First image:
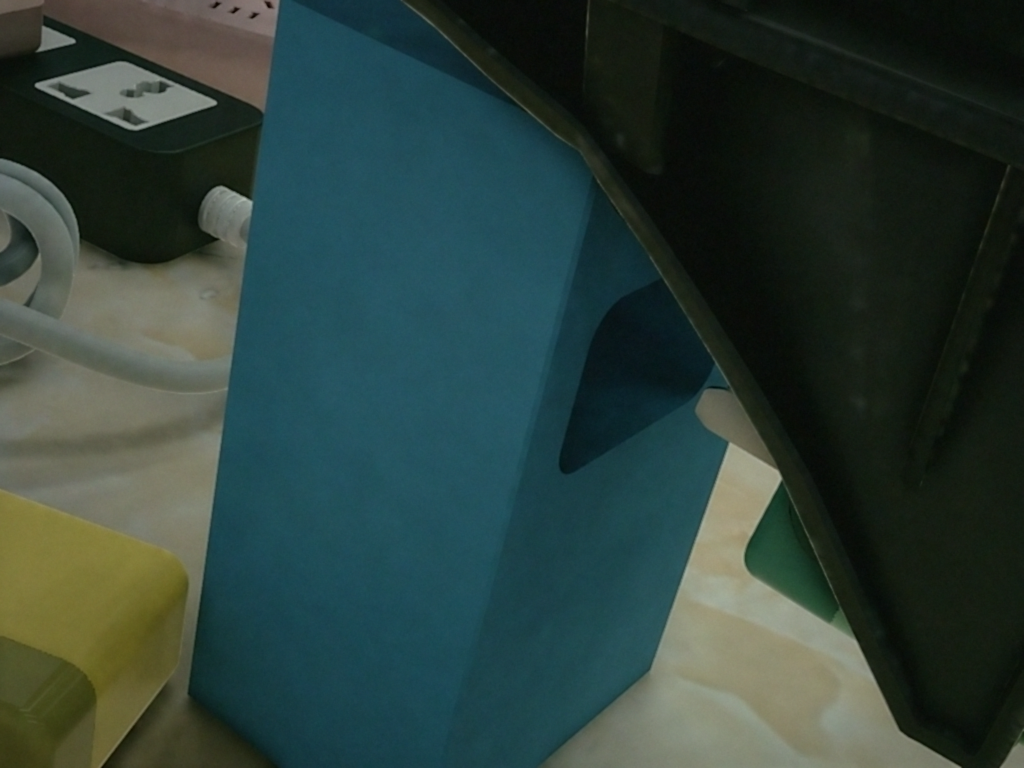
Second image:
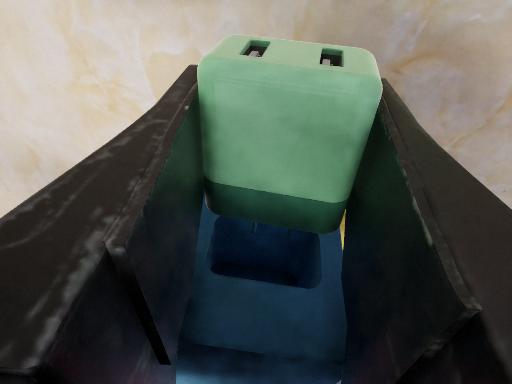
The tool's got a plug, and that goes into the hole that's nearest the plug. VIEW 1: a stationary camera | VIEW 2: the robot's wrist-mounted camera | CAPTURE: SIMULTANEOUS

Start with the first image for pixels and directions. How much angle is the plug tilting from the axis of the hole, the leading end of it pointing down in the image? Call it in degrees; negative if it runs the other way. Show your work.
Leading end at (717, 386)
10 mm back along its center line: (780, 423)
If it were straight, that would be at (779, 419)
The difference has a component of 2.5 px down in the image
At about 7.43 px/mm, that's 2.5 / 7.43 = 0.3 mm
Its tail end leans asin(0.3 / 10) = 2° that way, so its leading end points up in the image
Final answer: -2
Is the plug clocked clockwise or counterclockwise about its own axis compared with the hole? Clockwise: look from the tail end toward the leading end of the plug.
Clockwise
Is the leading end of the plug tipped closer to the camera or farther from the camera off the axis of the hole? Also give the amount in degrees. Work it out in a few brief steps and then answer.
If it were straight, the plug would be seen about 71° from end-on
It's seen about 79° from end-on
Its tail end leans 79 - 71 = 8° farther from the camera, so its leading end points closer to the camera
Final answer: 8 degrees closer
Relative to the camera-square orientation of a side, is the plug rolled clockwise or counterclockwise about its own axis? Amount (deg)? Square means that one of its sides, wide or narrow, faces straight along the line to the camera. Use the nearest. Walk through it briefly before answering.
Across its leading end, its midline runs from (709, 401) to (725, 370)
Square to the camera, that would run from (707, 402) to (727, 369)
So it's rolled about 23° counterclockwise
Final answer: 23 degrees counterclockwise
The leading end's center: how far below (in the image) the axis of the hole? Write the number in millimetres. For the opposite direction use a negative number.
0.1
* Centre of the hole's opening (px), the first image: (659, 353)
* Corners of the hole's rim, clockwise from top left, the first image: (600, 307), (758, 231), (706, 390), (550, 486)
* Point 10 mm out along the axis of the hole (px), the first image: (719, 386)
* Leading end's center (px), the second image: (271, 233)
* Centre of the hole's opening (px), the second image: (266, 248)
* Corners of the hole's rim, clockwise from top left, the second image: (217, 211), (319, 228), (322, 291), (203, 272)
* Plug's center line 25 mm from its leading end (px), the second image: (277, 177)
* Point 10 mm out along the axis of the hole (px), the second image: (270, 232)
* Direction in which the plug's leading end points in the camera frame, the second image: [-0.05, 0.77, 0.64]
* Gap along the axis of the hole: 9.8 mm
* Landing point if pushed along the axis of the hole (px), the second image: (266, 248)
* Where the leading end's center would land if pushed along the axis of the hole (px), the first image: (658, 354)
